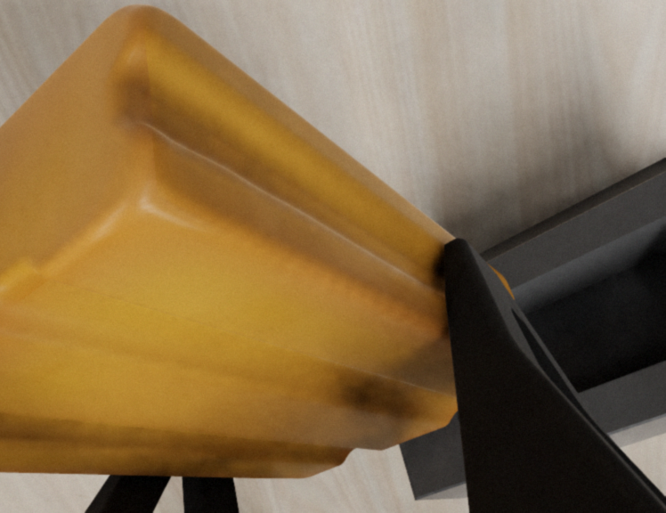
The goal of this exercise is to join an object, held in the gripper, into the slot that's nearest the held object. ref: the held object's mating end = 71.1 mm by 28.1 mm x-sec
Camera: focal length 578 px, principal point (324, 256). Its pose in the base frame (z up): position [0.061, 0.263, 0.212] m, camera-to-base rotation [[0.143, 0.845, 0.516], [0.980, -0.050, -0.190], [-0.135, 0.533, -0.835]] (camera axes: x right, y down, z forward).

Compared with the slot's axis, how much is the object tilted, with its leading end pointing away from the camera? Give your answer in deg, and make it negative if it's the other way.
0
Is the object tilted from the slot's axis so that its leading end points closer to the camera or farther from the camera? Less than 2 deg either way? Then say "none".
none
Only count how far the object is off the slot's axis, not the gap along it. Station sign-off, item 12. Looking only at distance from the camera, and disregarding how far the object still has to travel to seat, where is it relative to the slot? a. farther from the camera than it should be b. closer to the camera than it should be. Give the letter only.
a
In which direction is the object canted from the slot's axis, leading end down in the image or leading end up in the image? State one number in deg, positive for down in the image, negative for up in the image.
0
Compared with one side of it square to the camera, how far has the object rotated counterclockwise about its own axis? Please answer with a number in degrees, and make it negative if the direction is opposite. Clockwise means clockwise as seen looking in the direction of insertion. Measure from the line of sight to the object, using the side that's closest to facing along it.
+35
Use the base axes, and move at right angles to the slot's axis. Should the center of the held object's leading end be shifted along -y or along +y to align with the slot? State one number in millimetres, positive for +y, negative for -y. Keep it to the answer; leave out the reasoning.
+30.5
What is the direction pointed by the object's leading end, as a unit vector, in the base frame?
[0.73, 0.42, -0.54]
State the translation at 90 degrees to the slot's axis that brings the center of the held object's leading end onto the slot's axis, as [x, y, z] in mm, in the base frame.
[-21.5, 30.5, -5.5]
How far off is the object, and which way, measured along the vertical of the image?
31.6 mm toward the bottom
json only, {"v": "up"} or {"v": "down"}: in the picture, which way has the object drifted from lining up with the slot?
{"v": "down"}
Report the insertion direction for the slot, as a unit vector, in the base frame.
[0.73, 0.41, -0.55]
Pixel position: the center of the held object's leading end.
(400, 383)
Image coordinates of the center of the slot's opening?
(566, 327)
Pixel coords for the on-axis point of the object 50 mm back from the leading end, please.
(268, 346)
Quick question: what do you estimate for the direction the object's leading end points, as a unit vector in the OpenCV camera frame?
[0.59, 0.31, 0.75]
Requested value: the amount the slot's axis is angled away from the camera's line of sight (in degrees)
18 deg
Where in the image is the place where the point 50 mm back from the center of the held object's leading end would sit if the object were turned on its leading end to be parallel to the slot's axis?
(269, 348)
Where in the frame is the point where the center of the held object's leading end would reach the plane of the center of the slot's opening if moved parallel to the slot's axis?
(455, 399)
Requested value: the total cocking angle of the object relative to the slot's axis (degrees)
0 deg
